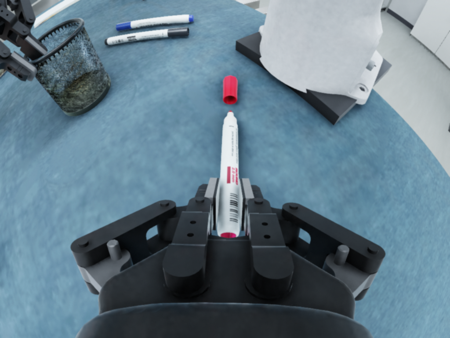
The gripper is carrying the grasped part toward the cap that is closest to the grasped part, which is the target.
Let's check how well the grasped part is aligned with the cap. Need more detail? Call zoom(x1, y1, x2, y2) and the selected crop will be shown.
zoom(180, 60, 280, 160)
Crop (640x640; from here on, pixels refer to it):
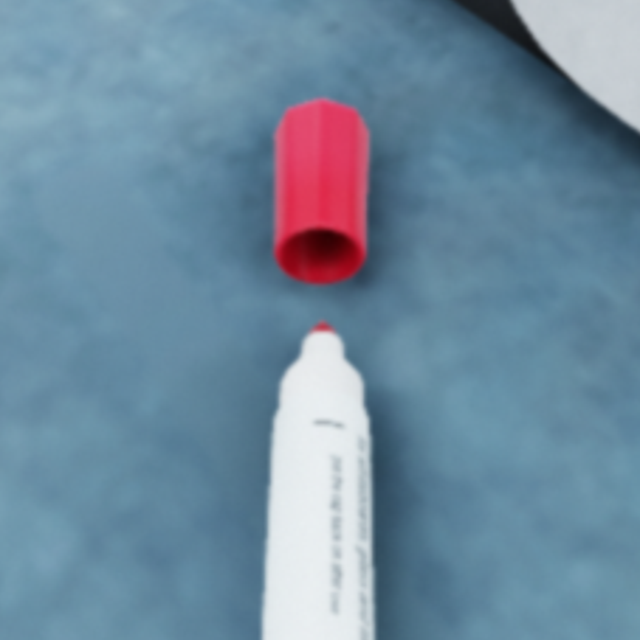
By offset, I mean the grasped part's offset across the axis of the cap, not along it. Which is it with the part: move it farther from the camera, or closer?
Move it closer to the camera, 3.0 mm.
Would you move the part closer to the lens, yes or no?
Yes
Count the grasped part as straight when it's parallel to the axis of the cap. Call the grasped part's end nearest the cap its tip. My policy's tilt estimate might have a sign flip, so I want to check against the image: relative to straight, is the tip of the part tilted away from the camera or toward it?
The tip is tilted away from the camera.
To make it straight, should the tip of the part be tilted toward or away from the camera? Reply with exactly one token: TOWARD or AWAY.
TOWARD
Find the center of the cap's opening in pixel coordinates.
[320, 255]
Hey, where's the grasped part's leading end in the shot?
[323, 325]
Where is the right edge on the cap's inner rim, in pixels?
[359, 256]
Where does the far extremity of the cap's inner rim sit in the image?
[319, 281]
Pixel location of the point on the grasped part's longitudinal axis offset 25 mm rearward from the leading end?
[321, 421]
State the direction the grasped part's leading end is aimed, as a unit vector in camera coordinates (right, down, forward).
[0.03, -0.78, 0.63]
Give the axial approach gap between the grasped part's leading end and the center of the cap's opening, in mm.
13.0
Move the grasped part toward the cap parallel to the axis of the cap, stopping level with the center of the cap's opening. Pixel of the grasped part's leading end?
[323, 267]
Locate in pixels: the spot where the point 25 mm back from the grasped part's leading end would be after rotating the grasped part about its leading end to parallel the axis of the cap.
[321, 448]
